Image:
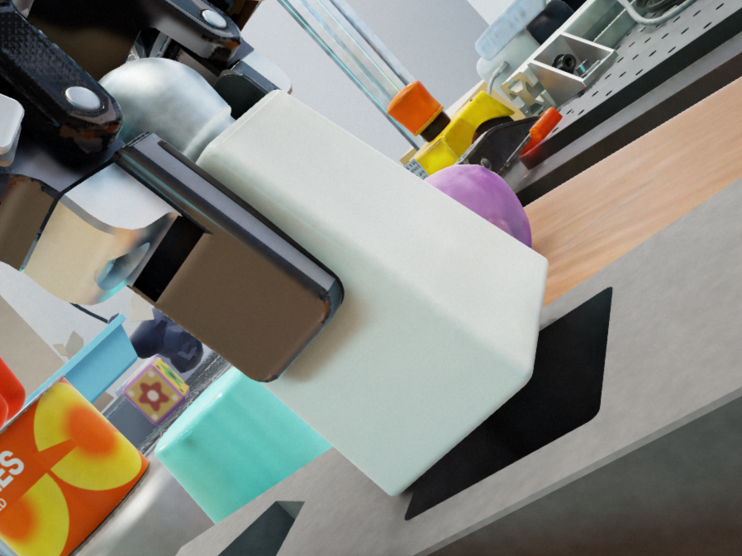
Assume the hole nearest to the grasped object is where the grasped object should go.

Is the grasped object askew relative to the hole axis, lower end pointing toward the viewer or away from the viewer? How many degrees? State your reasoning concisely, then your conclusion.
If it were straight, the grasped object would be seen about 72° from end-on
It's seen about 74° from end-on
Its back end leans 74 - 72 = 2° away from the viewer, so its lower end points toward the viewer
Answer: toward, 2°
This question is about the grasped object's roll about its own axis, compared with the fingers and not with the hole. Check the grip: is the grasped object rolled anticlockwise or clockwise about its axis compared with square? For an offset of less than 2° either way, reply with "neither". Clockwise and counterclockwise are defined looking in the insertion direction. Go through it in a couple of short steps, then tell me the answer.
Across its lower end, its midline runs from (415, 432) to (545, 312)
Square in the fingers, that would run from (416, 431) to (545, 313)
So it's rolled about 1° anticlockwise
Answer: neither
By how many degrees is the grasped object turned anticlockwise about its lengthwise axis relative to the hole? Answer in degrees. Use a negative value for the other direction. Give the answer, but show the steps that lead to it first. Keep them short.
Across its lower end, its midline runs from (415, 432) to (545, 312)
Matched to the hole, that would run from (415, 432) to (545, 312)
So it's rolled about 0°
Answer: 0
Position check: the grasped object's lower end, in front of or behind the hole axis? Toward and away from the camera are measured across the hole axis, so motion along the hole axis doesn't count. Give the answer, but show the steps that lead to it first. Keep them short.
Lower end at (476, 376), hole at (512, 398)
Gap along the axis ≈ 4.3 mm
Pushed straight in, it lands at (493, 394)
Its miss has a component of 16.2 px away from the viewer
Scale that way ≈ 2.16 px/mm
Offset = 16.2 / 2.16 = 7.5 mm
Answer: behind
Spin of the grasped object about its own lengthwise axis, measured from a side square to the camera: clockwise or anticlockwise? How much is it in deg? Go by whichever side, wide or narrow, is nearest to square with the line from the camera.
clockwise, 34°
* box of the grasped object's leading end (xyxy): [393, 259, 552, 503]
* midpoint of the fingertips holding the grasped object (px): (344, 278)
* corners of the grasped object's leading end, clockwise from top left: (434, 374), (552, 259), (535, 380), (393, 503)
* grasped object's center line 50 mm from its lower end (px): (237, 198)
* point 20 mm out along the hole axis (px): (427, 309)
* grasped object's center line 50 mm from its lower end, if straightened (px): (270, 160)
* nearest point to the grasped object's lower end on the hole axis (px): (494, 379)
